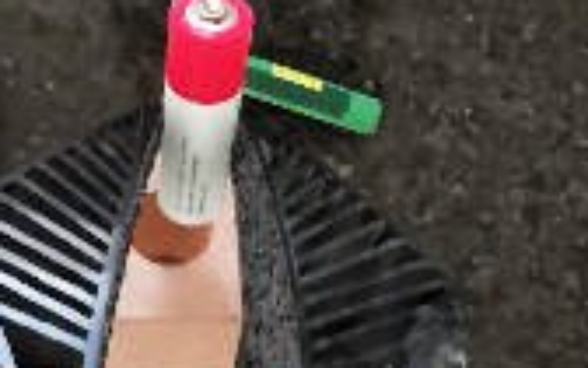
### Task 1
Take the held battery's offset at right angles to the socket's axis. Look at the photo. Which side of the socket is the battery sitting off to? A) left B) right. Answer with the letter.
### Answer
B
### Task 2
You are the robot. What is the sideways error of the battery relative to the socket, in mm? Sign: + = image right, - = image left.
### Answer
+4 mm
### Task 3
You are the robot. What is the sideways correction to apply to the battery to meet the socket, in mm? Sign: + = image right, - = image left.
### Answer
-4 mm
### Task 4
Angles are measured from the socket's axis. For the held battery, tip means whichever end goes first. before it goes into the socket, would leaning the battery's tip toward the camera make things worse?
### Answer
yes
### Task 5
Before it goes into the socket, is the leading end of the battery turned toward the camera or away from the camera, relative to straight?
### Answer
toward
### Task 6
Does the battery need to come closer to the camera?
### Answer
No.
